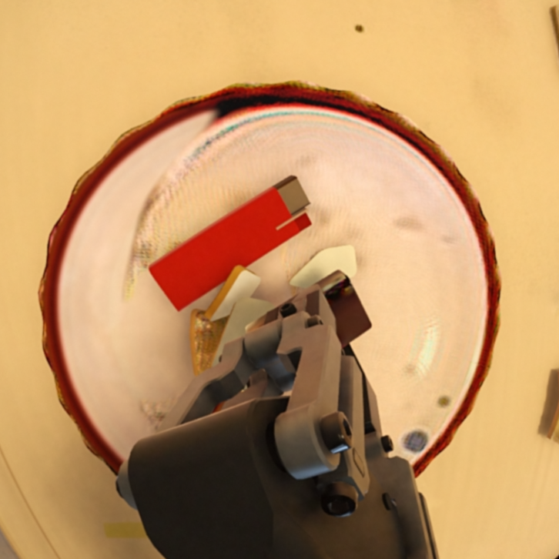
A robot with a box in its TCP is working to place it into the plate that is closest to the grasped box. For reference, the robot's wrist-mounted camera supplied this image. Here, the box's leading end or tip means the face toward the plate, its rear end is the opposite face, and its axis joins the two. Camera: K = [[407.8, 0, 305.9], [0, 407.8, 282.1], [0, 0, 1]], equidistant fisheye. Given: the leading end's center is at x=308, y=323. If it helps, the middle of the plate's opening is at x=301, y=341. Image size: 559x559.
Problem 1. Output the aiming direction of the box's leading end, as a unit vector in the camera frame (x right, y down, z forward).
[-0.16, -0.23, 0.96]

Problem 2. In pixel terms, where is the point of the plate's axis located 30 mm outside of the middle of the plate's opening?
x=321, y=365

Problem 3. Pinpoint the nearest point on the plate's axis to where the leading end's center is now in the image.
x=304, y=343

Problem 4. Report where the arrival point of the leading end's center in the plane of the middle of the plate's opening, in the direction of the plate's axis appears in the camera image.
x=305, y=320

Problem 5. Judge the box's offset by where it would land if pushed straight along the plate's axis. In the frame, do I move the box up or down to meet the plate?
down

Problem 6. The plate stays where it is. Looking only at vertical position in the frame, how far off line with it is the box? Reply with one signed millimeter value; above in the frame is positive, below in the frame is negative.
+9.2 mm

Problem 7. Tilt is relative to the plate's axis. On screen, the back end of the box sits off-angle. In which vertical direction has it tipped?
Down

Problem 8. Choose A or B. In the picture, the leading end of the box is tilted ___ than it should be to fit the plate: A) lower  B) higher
B

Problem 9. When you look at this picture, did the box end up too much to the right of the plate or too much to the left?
right

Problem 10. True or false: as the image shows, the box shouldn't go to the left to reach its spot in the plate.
False
